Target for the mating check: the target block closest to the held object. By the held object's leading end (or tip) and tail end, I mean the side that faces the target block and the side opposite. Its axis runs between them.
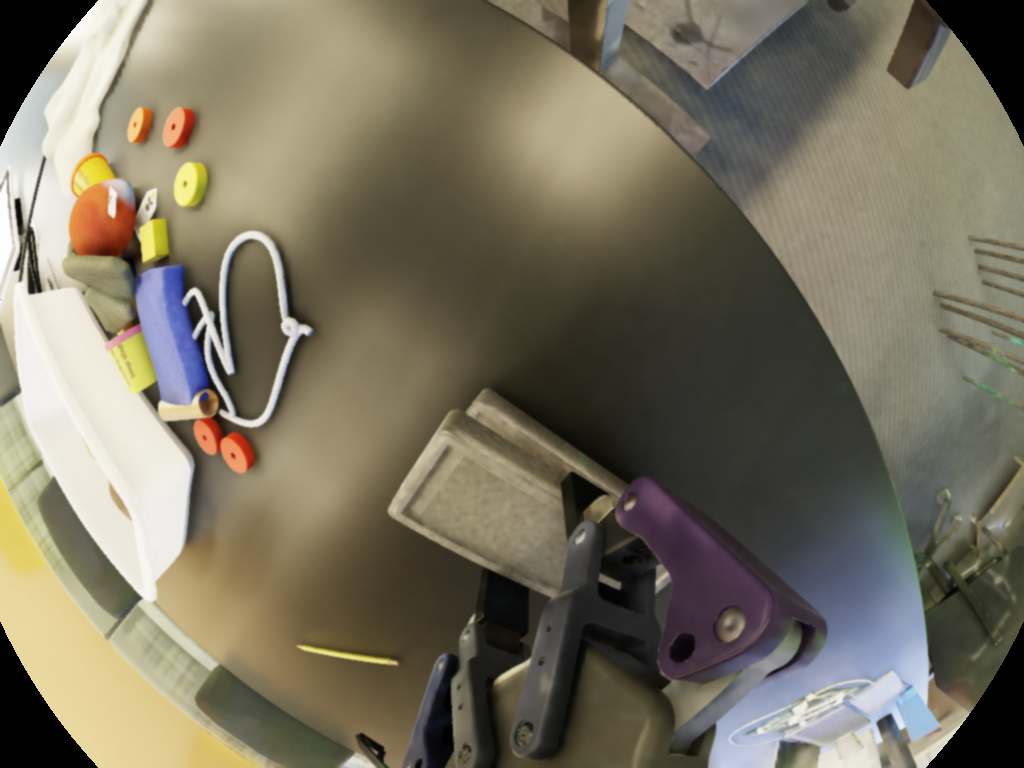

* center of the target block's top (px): (549, 498)
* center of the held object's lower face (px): (543, 513)
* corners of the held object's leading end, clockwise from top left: (455, 405), (666, 532), (607, 585), (405, 481)
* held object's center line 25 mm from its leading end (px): (546, 548)
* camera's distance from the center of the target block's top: 21.2 cm
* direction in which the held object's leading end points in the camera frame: [0.02, -0.32, 0.95]
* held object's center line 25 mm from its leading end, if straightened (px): (538, 549)
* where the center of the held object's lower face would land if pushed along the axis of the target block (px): (548, 483)
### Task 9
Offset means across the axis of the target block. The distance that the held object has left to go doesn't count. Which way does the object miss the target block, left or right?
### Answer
left
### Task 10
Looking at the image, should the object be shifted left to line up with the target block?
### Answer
No
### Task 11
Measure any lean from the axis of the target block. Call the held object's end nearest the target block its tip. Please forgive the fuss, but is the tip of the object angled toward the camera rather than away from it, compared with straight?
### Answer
No
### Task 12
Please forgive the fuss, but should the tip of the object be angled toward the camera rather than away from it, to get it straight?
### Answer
Yes
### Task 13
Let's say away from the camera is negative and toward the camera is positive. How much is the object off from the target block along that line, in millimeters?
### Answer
+9.8 mm
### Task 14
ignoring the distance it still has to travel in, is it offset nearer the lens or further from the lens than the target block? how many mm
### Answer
nearer the lens, 9.8 mm
